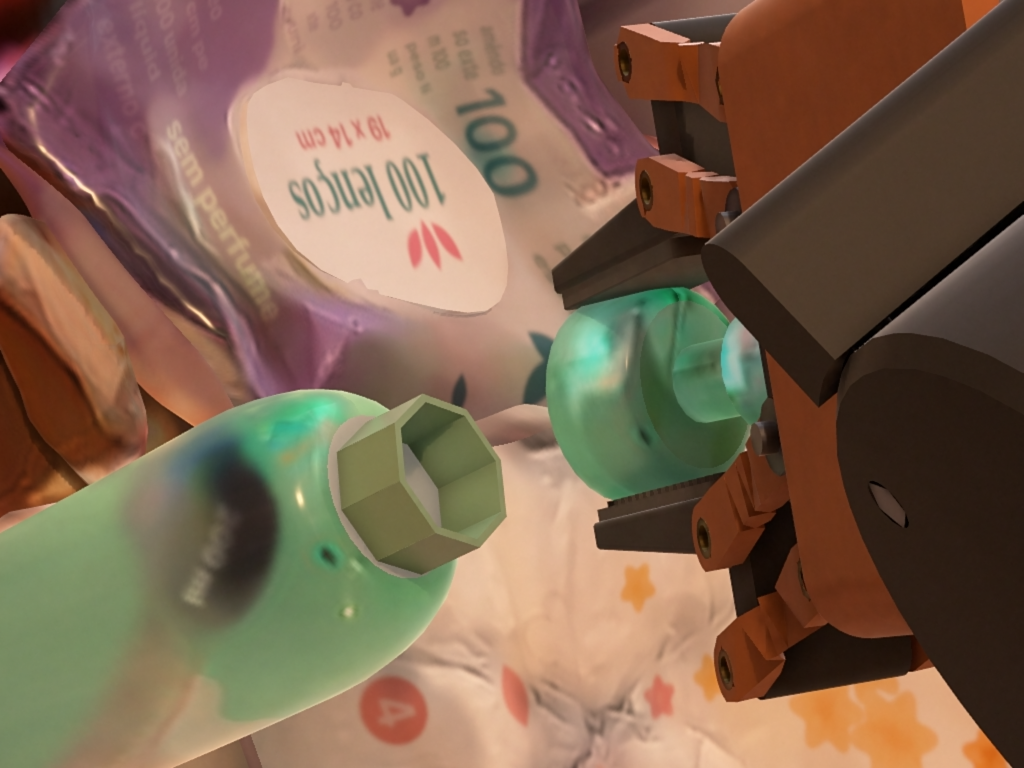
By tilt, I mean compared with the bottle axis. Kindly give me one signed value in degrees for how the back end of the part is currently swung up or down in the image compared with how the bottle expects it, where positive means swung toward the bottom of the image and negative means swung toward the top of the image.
+11°
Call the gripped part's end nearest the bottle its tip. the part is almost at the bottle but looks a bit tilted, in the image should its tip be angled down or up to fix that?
its tip should be angled down.
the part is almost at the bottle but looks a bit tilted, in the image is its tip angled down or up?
its tip is angled up.
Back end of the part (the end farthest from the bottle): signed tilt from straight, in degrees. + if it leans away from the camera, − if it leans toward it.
-6°
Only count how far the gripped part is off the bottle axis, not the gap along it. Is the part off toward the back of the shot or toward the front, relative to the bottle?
Toward the back
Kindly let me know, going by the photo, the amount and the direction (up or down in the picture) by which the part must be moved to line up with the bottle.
Up, 1.6 mm
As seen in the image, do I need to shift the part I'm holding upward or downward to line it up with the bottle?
upward
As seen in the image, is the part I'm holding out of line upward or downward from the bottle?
downward
